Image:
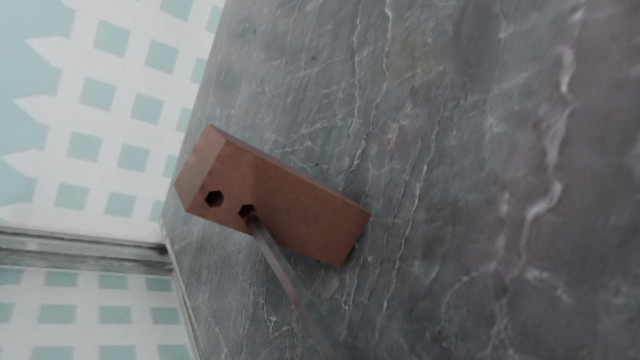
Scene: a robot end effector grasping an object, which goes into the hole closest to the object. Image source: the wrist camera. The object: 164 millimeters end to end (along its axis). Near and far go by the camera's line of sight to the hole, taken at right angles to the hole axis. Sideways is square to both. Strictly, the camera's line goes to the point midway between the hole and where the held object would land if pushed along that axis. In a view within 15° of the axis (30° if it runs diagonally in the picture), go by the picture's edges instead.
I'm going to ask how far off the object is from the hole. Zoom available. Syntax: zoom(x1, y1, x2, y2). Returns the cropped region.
zoom(200, 190, 300, 290)
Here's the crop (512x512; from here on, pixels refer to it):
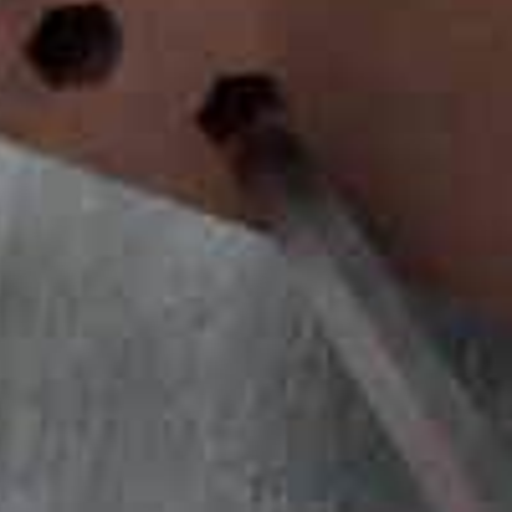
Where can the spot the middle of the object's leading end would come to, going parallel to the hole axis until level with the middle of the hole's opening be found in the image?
[256, 143]
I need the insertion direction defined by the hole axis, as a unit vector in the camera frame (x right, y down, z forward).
[-0.46, -0.33, 0.82]
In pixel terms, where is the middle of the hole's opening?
[243, 113]
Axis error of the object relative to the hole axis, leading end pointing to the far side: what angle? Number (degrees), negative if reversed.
-7.3
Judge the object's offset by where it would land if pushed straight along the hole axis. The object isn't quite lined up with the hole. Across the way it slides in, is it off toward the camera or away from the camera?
away
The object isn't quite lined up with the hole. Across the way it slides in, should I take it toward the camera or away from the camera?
toward
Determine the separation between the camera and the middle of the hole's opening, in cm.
13.3 cm
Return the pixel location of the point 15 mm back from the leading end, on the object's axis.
[354, 297]
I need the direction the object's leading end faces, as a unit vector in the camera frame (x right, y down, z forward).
[-0.47, -0.46, 0.76]
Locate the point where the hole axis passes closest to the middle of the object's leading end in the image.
[255, 129]
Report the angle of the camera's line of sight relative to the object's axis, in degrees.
39.2
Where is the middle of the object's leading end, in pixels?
[268, 159]
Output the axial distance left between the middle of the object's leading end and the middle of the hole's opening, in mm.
3
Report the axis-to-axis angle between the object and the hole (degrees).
7.9
